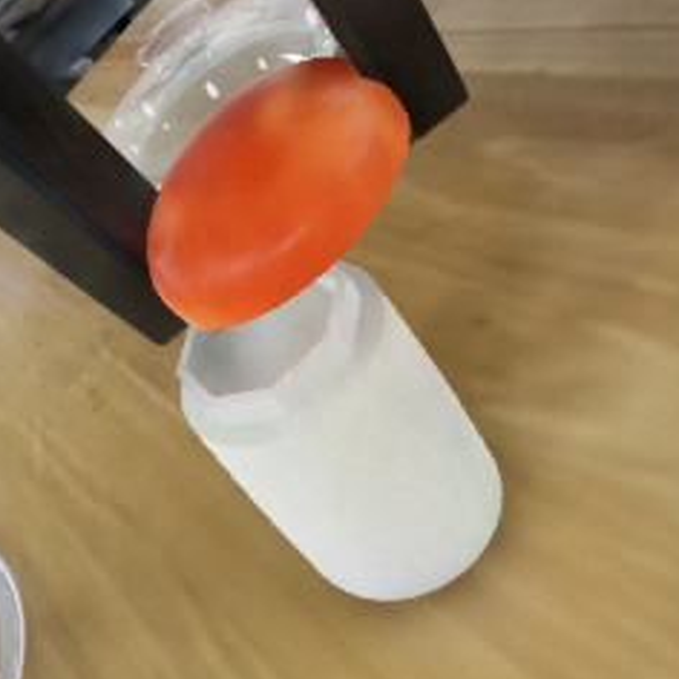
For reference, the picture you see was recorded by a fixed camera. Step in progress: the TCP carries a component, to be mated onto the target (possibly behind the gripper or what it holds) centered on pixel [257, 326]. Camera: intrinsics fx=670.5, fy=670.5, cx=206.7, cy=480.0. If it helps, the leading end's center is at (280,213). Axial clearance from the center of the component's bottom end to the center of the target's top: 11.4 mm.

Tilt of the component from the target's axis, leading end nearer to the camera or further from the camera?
nearer

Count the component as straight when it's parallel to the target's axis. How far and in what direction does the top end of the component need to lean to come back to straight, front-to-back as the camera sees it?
6° toward the camera

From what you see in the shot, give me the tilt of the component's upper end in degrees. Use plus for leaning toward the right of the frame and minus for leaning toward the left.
-7°
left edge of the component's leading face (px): (180,312)
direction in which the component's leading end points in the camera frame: [0.66, 0.47, 0.59]
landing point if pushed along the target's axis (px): (326,288)
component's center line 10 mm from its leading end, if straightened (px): (230,133)
